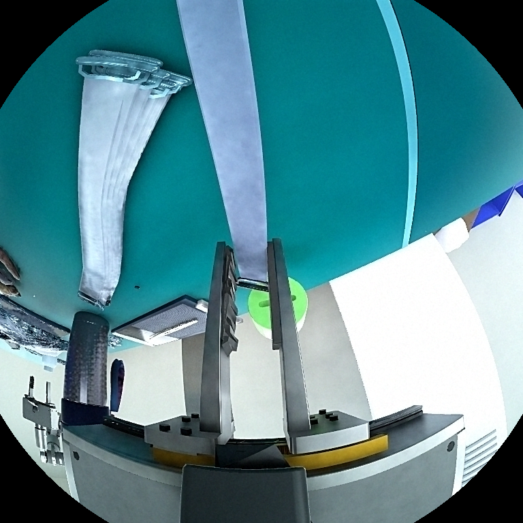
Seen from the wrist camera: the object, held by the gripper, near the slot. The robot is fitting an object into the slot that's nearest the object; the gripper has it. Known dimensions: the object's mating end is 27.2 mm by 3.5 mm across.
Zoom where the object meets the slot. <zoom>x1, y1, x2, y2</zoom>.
<zoom>170, 130, 380, 340</zoom>
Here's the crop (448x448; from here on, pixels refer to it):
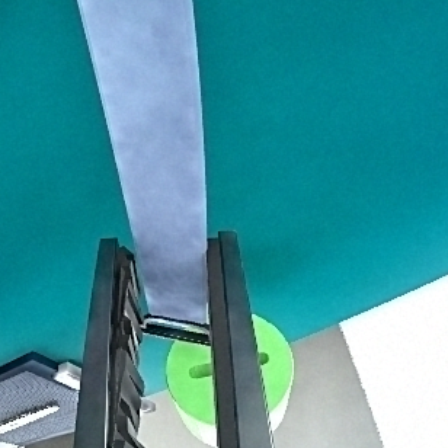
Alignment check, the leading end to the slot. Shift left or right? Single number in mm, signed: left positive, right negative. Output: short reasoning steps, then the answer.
Leading end at (178, 338), slot at (229, 365)
Gap along the axis ≈ 24.7 mm
Pushed straight in, it lands at (189, 370)
Its miss has a component of 40.2 px left
Scale that way ≈ 2.86 px/mm
Offset = 40.2 / 2.86 = 14.1 mm
Answer: -14.1
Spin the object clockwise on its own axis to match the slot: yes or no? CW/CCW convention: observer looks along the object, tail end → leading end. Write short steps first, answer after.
Across its leading end, its midline runs from (137, 330) to (222, 346)
Matched to the slot, that would run from (135, 346) to (222, 330)
So it's rolled about 23° clockwise
Answer: no
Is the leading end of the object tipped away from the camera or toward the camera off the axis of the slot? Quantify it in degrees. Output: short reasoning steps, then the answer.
If it were straight, the object would be seen about 29° from end-on
It's seen about 28° from end-on
Its tail end leans 29 - 28 = 1° toward the camera, so its leading end points away from the camera
Answer: away, 1 degree
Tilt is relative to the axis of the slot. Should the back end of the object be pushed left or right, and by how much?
Left, 2°
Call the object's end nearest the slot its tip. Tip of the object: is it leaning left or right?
Left.
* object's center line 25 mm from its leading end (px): (168, 294)
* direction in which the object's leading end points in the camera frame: [0.08, 0.56, 0.82]
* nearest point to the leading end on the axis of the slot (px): (225, 332)
